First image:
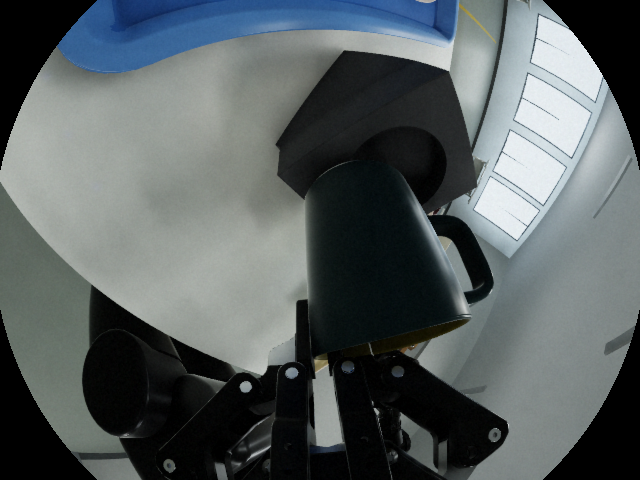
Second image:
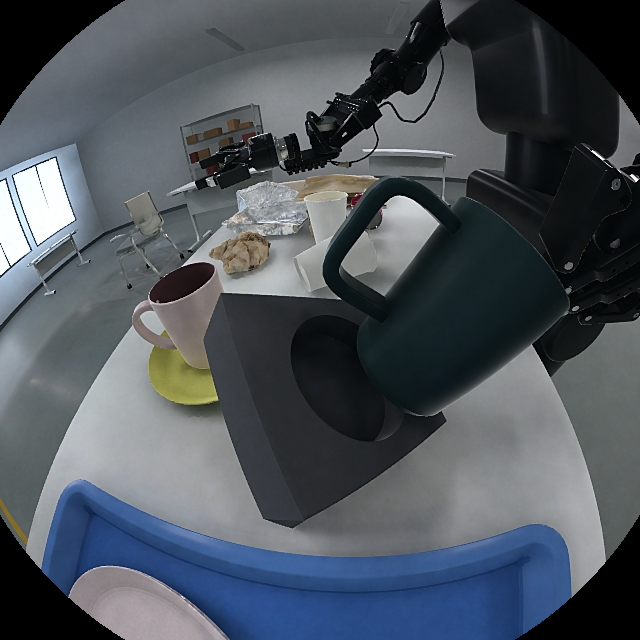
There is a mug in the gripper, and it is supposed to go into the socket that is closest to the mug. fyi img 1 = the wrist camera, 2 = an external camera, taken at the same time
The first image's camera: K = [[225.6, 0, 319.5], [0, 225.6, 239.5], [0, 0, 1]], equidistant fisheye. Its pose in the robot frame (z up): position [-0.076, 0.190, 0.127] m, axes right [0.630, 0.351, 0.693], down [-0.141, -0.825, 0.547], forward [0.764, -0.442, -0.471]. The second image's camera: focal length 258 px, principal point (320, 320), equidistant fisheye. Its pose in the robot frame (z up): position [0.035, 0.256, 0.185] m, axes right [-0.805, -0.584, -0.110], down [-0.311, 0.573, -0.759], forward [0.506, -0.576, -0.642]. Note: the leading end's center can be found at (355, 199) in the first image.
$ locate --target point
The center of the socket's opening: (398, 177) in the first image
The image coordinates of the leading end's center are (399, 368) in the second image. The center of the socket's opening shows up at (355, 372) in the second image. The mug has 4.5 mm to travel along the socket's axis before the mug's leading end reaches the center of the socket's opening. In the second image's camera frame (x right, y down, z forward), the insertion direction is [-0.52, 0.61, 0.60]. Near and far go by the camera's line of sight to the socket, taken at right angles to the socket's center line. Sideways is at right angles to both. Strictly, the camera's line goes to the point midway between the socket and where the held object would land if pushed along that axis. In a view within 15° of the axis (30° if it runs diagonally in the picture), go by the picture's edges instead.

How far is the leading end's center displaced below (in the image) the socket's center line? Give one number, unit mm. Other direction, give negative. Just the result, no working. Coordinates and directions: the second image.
14.1
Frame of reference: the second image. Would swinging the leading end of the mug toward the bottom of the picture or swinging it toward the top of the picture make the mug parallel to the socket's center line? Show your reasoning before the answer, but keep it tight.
Leading end at (399, 368)
50 mm back along its center line: (456, 315)
If it were straight, that would be at (459, 321)
The difference has a component of 6.5 px toward the top of the picture
At about 1.76 px/mm, that's 6.5 / 1.76 = 3.7 mm
Its rear end leans asin(3.7 / 50) = 4° that way, so its leading end points toward the bottom of the picture
Answer: up
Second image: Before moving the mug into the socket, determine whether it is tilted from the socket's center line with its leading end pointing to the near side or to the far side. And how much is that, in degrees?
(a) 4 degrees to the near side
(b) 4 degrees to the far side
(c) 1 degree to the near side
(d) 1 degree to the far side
a
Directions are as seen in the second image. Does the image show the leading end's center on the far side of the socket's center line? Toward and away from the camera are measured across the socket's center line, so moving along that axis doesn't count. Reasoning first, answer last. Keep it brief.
The second image: leading end at (399, 368), socket at (355, 372)
The first image: leading end at (355, 199), socket at (398, 177)
Let g be the gap along the axis, d the offset away from the second image's camera, and s the offset downward in the second image
s ≈ 14.1 mm
In the second image it looks 23.1 mm out along the axis: 0.78 g + 0.63 d - 0.04 s = 23.1
In the first image it looks -34.1 mm across the axis (right is positive): -0.98 d - 0.18 s = -34.1
Solving: g = 4.3 mm, d = 32.2 mm
Answer: yes
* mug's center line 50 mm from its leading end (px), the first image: (373, 259)
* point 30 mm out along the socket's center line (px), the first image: (414, 204)
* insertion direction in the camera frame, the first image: [-0.10, -0.76, 0.64]
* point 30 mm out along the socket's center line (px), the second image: (392, 342)
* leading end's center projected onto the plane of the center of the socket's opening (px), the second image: (394, 372)
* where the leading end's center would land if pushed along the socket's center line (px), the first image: (354, 195)
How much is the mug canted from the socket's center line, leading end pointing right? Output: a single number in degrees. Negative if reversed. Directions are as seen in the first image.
2
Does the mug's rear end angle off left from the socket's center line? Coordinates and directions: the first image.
yes
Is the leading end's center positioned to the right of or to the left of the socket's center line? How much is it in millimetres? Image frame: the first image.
left, 35.0 mm
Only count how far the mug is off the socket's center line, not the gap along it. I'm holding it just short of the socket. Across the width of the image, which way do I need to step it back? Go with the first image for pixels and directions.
To the right.
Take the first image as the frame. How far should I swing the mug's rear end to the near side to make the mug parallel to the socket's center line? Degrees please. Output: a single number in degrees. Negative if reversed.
5
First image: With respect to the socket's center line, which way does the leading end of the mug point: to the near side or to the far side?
near side
